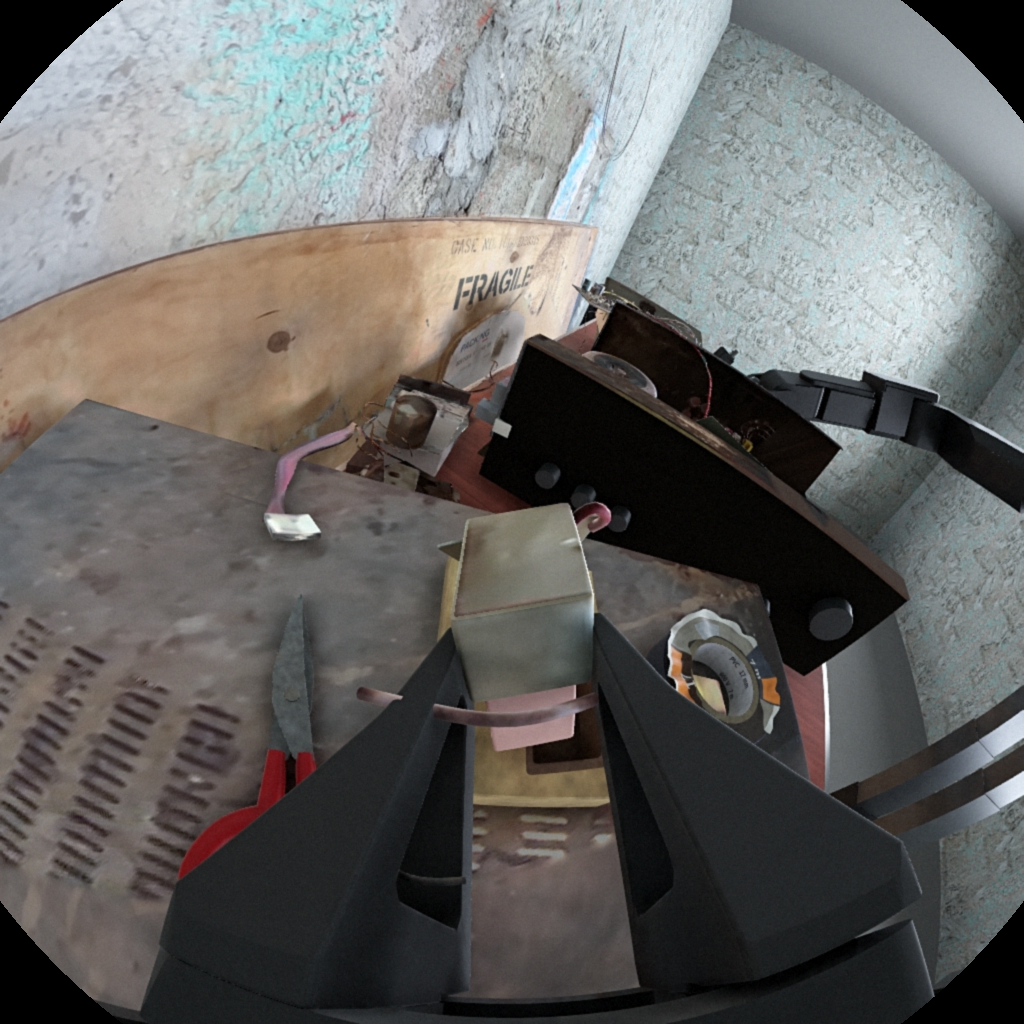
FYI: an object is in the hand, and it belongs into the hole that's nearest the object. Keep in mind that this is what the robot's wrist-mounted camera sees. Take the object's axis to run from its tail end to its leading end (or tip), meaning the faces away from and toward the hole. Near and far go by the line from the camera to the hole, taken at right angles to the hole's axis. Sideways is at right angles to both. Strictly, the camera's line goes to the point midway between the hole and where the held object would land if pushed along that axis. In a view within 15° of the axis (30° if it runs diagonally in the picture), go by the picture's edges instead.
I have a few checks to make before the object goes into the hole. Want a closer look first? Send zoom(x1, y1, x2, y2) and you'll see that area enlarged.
zoom(300, 460, 690, 850)
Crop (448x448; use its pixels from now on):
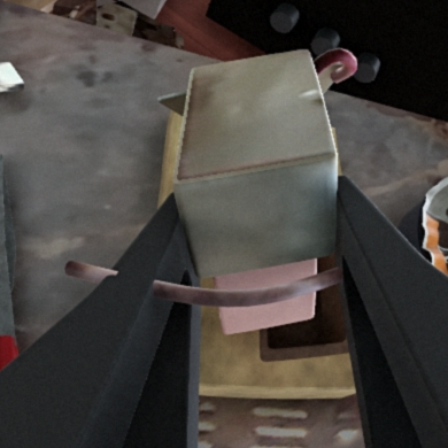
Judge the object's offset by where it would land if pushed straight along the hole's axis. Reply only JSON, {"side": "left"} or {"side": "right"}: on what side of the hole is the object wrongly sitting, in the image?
{"side": "left"}
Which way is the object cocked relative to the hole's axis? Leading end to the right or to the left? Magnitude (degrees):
29° right
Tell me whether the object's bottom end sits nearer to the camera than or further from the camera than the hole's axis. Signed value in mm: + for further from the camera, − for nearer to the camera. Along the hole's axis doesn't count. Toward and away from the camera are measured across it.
-12
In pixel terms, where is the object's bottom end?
(266, 269)
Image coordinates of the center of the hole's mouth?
(304, 282)
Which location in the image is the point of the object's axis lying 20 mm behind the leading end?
(258, 214)
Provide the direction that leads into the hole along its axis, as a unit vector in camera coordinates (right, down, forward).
[-0.33, 0.69, 0.65]
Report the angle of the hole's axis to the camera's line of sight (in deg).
33
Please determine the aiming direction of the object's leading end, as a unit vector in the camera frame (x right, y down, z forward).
[0.12, 0.88, 0.47]
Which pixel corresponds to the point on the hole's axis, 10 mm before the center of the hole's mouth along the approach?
(320, 269)
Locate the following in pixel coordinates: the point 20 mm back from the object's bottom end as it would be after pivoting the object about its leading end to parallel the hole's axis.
(299, 235)
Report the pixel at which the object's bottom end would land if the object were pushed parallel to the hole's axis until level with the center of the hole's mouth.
(252, 282)
